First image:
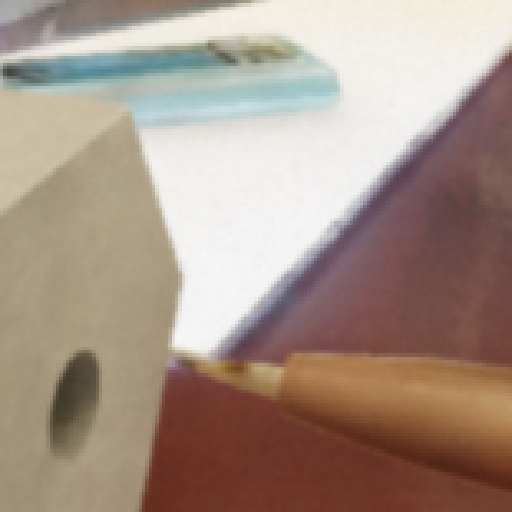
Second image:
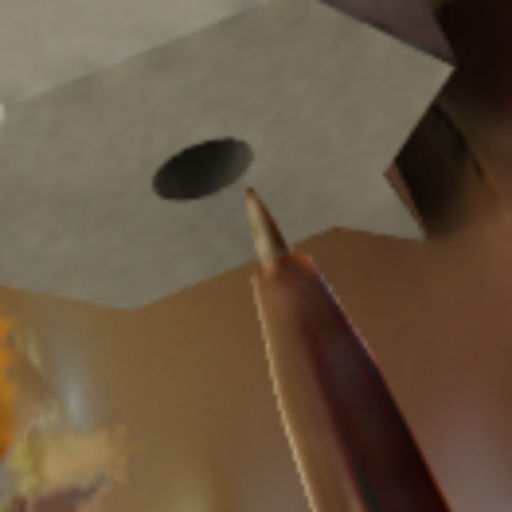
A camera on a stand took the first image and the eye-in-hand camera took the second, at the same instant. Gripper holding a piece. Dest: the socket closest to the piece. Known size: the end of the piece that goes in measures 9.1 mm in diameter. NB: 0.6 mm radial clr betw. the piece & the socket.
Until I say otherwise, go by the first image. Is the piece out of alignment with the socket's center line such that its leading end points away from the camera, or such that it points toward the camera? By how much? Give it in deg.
Away, 1 degree
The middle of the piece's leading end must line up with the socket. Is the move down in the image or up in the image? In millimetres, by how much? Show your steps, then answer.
Leading end at (196,365), socket at (75,407)
Gap along the axis ≈ 8.0 mm
Pushed straight in, it lands at (114,348)
Its miss has a component of 65.4 px up in the image
Scale that way ≈ 11.25 px/mm
Offset = 65.4 / 11.25 = 5.8 mm
So: Down, 5.8 mm
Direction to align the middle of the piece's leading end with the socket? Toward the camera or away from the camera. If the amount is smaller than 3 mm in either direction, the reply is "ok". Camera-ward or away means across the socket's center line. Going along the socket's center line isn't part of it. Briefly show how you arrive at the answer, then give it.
The first image: leading end at (196,365), socket at (75,407)
The second image: leading end at (249,190), socket at (203,170)
Let g be the gap along the axis, d the offset away from the first image's camera, and s the offset downward in the first image
s ≈ -5.8 mm
In the first image it looks 9.7 mm out along the axis: 0.92 g + 0.38 d + 0.01 s = 9.7
In the second image it looks 3.1 mm across the axis (right is positive): 0.9 d + 0.43 s = 3.1
Solving: g = 8.0 mm, d = 6.2 mm
So: Toward
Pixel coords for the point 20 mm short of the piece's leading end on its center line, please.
(422,411)
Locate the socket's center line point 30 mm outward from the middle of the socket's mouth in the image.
(425,487)
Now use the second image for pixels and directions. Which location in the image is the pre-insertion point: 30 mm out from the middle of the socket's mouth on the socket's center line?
(317,447)
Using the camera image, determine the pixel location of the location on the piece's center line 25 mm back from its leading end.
(350,438)
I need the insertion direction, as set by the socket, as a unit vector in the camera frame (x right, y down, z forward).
[-0.37, -0.84, 0.40]
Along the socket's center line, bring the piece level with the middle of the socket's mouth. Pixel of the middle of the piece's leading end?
(218,118)
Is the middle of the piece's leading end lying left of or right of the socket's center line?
Right
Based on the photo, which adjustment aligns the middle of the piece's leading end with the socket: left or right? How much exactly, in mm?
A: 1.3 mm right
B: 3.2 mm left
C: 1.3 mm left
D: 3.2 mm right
B
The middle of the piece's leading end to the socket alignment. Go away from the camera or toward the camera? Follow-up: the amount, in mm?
Away, 7.9 mm
